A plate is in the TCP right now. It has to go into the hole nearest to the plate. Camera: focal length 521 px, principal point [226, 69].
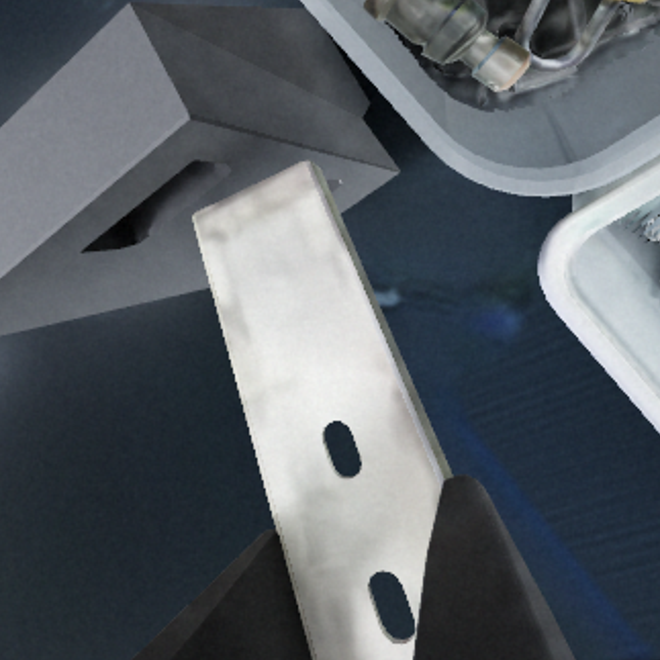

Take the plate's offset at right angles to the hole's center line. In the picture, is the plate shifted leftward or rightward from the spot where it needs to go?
It's shifted rightward.
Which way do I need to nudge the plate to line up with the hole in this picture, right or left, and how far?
Left, 15 mm
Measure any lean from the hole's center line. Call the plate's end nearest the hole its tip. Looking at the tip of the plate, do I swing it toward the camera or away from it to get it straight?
Toward
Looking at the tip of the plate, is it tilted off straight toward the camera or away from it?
Away
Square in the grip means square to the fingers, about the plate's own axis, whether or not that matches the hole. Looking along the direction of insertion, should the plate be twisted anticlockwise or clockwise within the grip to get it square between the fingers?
anticlockwise
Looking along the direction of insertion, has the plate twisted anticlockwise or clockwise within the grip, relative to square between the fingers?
clockwise
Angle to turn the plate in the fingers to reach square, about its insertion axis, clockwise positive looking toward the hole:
-3°
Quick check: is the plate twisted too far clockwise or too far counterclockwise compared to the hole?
clockwise
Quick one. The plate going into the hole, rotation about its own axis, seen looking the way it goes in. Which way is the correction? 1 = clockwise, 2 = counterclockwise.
2
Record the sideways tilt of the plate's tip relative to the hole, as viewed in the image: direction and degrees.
Right, 10°
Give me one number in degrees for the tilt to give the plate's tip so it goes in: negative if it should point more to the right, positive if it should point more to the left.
+10°
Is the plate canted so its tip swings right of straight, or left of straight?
Right
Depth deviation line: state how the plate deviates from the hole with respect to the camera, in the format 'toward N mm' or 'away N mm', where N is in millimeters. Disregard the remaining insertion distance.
toward 5 mm
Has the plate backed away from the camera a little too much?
No
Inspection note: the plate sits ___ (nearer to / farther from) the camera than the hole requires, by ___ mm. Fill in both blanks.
Nearer to, 5 mm
